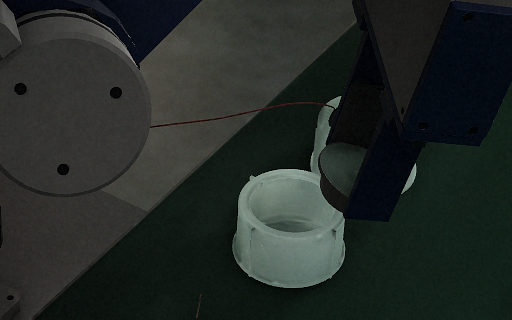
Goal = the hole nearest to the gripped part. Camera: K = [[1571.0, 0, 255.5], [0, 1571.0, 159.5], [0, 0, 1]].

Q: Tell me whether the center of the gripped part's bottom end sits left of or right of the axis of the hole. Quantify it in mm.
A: 30.1 mm right

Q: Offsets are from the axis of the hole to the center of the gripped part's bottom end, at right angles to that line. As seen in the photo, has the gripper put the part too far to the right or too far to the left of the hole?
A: It has put it too far to the right.

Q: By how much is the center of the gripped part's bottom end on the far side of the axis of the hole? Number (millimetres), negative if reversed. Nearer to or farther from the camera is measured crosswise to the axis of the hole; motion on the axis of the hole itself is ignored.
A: 3.3

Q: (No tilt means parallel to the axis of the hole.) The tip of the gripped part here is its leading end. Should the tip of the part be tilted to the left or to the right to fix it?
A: The tip should be tilted to the right.

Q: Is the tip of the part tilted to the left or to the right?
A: The tip is tilted to the left.

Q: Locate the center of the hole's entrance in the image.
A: (292, 202)

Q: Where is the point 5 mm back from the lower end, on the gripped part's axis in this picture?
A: (348, 191)

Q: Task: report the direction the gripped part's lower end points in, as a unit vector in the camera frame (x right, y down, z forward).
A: [-0.40, 0.70, 0.59]

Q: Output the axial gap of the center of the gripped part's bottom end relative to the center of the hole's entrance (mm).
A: 5.2

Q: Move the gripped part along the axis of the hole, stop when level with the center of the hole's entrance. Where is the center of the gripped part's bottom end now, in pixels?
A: (344, 204)

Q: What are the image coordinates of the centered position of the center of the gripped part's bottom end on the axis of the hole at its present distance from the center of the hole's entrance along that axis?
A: (292, 196)

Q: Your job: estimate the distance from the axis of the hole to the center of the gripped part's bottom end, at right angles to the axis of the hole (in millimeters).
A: 30.3
